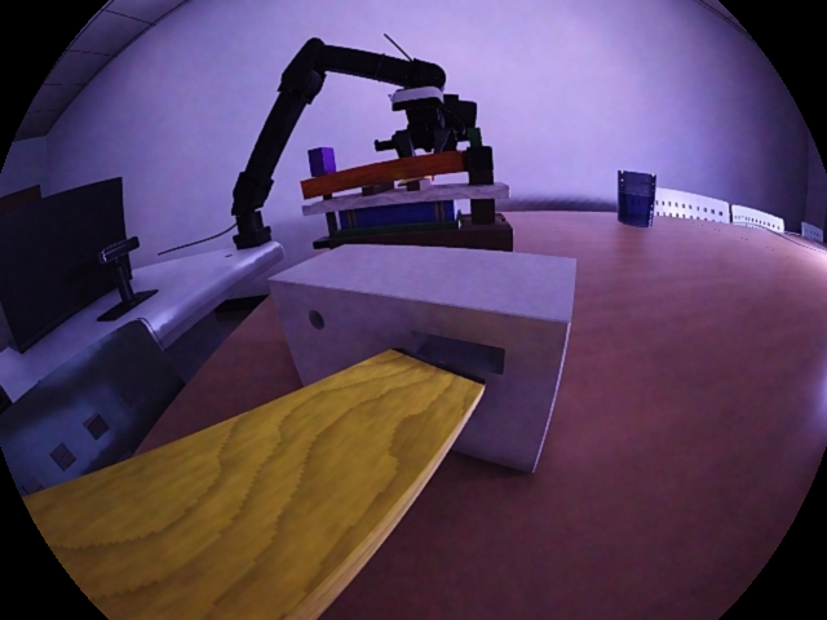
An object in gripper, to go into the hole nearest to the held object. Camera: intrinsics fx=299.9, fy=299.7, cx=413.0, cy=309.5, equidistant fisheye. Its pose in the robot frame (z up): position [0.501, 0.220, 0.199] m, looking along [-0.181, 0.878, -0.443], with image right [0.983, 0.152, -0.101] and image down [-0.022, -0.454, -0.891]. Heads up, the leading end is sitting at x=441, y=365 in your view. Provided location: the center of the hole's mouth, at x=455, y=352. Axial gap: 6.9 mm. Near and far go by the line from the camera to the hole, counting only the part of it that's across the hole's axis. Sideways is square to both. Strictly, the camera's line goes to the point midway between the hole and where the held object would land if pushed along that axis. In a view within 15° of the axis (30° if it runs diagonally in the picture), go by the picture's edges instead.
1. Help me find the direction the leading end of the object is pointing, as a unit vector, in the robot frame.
[0.30, 0.92, -0.27]
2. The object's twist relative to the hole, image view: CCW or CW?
CW
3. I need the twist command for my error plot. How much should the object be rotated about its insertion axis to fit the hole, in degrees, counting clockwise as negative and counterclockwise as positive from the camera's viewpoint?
10°
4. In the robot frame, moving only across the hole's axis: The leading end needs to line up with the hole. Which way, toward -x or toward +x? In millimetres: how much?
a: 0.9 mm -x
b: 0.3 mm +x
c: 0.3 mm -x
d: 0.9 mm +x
d
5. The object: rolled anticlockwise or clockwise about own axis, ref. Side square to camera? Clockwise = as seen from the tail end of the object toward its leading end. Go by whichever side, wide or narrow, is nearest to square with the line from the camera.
Anticlockwise
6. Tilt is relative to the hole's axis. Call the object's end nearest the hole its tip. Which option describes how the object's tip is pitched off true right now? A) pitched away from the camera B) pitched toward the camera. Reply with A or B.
A
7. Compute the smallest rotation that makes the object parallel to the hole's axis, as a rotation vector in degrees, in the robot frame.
[15, -6, -3]
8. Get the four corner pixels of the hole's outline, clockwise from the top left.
x=410, y=330, x=505, y=348, x=503, y=375, x=413, y=354
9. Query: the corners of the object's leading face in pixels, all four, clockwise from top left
x=401, y=346, x=486, y=378, x=484, y=384, x=400, y=352
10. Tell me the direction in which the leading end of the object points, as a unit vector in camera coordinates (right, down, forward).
[0.46, -0.18, 0.87]
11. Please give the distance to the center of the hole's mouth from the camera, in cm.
8.2 cm
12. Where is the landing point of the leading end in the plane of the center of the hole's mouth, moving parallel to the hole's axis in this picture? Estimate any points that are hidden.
x=452, y=350
